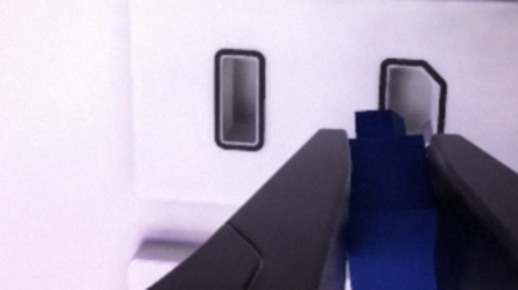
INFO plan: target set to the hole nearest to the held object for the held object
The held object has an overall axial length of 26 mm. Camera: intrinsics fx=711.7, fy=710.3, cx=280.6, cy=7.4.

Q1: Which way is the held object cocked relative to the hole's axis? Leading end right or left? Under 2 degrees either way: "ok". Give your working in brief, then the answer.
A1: Leading end at [381, 150]
20 mm back along its center line: [390, 237]
If it were straight, that would be at [381, 206]
The difference has a component of 7.0 px right
At about 7.09 px/mm, that's 7.0 / 7.09 = 1.0 mm
Its back end leans asin(1.0 / 20) = 3° that way, so its leading end points left
Final answer: left

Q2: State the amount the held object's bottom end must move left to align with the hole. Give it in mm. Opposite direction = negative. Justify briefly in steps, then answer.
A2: Leading end at [381, 150], hole at [411, 110]
Gap along the axis ≈ 32.2 mm
Pushed straight in, it lands at [381, 91]
Its miss has a component of 28.6 px left
Scale that way ≈ 4.76 px/mm
Offset = 28.6 / 4.76 = 6.0 mm
Final answer: -6.0

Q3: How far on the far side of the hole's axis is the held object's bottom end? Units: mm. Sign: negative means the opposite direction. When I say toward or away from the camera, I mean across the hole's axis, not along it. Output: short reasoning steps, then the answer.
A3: Leading end at [381, 150], hole at [411, 110]
Gap along the axis ≈ 32.2 mm
Pushed straight in, it lands at [381, 91]
Its miss has a component of 20.6 px towards the camera
Scale that way ≈ 4.49 px/mm
Offset = 20.6 / 4.49 = 4.6 mm
Final answer: -4.6

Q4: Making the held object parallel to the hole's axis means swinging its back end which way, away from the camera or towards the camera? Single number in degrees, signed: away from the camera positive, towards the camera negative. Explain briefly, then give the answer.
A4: Leading end at [381, 150]
20 mm back along its center line: [390, 237]
If it were straight, that would be at [381, 206]
The difference has a component of 33.7 px away from the camera
At about 6.48 px/mm, that's 33.7 / 6.48 = 5.2 mm
Its back end leans asin(5.2 / 20) = 15° that way, so its leading end points towards the camera
Final answer: -15

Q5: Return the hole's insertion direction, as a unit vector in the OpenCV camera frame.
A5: [0.14, -0.20, 0.97]

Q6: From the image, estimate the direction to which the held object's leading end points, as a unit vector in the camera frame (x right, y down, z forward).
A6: [0.06, -0.44, 0.89]
